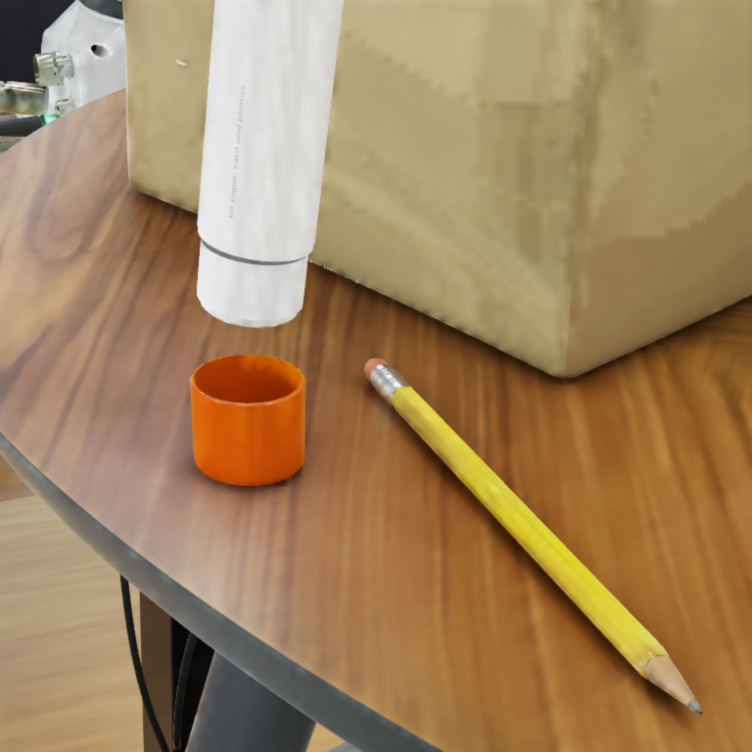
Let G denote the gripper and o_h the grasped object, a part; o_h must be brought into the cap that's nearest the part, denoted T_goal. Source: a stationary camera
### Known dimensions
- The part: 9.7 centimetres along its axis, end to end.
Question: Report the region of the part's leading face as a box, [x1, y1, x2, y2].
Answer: [199, 288, 297, 330]

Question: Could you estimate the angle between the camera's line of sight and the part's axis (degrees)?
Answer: 66

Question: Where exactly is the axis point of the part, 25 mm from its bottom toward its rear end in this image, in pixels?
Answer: (259, 208)

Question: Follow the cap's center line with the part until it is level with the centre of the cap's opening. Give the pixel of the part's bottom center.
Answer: (249, 383)

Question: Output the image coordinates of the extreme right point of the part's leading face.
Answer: (297, 313)

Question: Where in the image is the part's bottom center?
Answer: (248, 309)

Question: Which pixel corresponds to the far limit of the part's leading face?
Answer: (248, 289)

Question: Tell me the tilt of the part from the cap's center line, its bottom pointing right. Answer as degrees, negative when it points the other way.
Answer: -7

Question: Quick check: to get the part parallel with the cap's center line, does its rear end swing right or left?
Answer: left

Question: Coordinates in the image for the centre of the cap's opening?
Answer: (247, 379)

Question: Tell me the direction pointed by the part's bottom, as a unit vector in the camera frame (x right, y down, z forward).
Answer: [-0.14, 0.89, 0.44]

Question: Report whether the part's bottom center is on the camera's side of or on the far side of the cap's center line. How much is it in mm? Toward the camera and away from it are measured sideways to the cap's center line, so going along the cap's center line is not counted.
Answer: 2.0 mm to the camera's side

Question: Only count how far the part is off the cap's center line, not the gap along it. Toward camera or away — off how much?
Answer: 2.0 mm toward the camera.
